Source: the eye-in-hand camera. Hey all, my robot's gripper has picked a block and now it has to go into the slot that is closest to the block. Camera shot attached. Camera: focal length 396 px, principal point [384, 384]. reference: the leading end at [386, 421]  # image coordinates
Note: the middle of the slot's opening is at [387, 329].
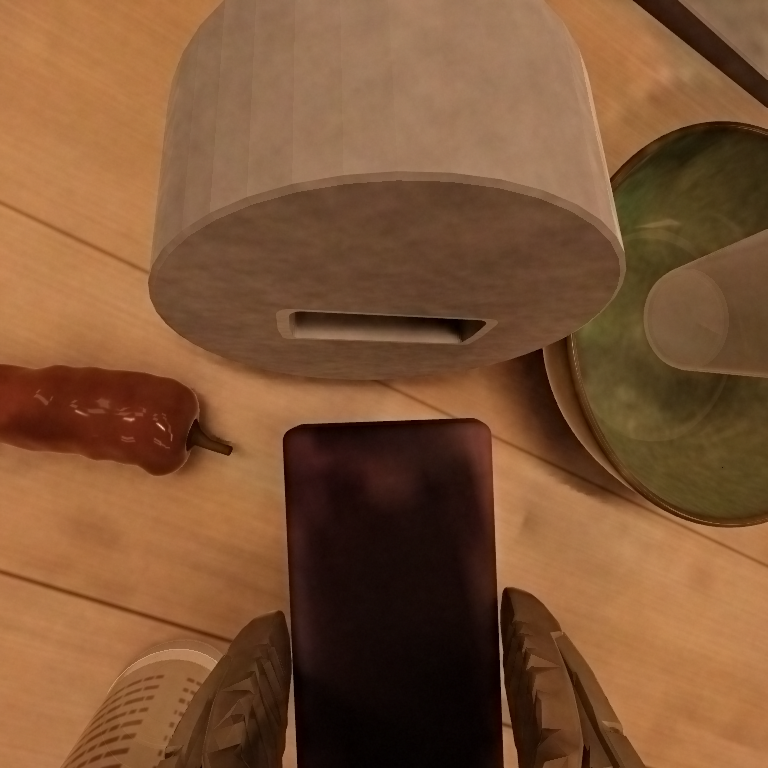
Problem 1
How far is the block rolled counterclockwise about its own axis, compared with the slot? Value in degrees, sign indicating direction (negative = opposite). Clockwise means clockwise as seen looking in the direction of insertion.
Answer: 15
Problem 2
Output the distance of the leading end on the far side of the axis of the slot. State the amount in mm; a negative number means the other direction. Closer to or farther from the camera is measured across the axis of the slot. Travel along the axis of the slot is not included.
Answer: 2
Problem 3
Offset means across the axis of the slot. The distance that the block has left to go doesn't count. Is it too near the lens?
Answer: No
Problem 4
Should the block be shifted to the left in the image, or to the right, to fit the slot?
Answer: It should be shifted to the right.
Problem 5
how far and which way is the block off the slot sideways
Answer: 2 mm left
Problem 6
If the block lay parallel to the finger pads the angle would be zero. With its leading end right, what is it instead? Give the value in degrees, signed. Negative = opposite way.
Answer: 1
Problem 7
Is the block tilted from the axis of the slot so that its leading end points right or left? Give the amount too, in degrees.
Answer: 0 degrees
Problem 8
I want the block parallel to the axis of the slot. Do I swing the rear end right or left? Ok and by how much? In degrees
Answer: 0 degrees
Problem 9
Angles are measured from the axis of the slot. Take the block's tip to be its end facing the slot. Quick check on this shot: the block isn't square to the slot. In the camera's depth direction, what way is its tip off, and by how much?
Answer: Toward the camera, 14°
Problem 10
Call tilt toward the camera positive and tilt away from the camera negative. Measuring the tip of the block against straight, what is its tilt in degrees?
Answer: +14°
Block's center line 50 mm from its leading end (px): [392, 577]
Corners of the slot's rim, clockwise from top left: [288, 310], [490, 320], [463, 343], [289, 337]
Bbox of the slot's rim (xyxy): [288, 310, 490, 343]
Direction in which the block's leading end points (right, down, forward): [-0.04, -1.00, -0.01]
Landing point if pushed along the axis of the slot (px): [382, 331]
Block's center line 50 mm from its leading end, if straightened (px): [393, 594]
